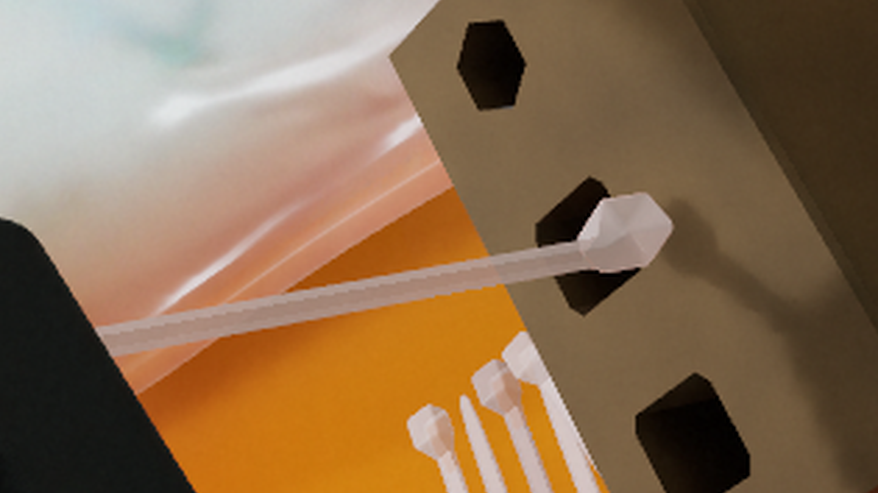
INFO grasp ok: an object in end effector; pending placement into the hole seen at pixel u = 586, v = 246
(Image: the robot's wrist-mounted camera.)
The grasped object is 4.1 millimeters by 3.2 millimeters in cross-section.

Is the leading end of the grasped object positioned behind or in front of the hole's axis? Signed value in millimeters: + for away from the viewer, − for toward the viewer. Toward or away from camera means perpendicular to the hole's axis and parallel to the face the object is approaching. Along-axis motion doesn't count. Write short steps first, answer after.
Leading end at [650, 228], hole at [586, 246]
Gap along the axis ≈ 1.5 mm
Pushed straight in, it lands at [668, 225]
Its miss has a component of 84.4 px toward the viewer
Scale that way ≈ 11.22 px/mm
Offset = 84.4 / 11.22 = 7.5 mm
Answer: -7.5
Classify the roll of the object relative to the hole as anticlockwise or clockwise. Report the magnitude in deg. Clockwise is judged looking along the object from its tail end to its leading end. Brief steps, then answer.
Across its leading end, its midline runs from [635, 210] to [666, 246]
Matched to the hole, that would run from [638, 206] to [662, 250]
So it's rolled about 14° anticlockwise
Answer: 14° anticlockwise
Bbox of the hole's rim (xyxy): [529, 170, 647, 321]
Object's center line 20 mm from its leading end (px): [397, 273]
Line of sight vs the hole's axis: 48°
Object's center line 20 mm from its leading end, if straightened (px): [395, 272]
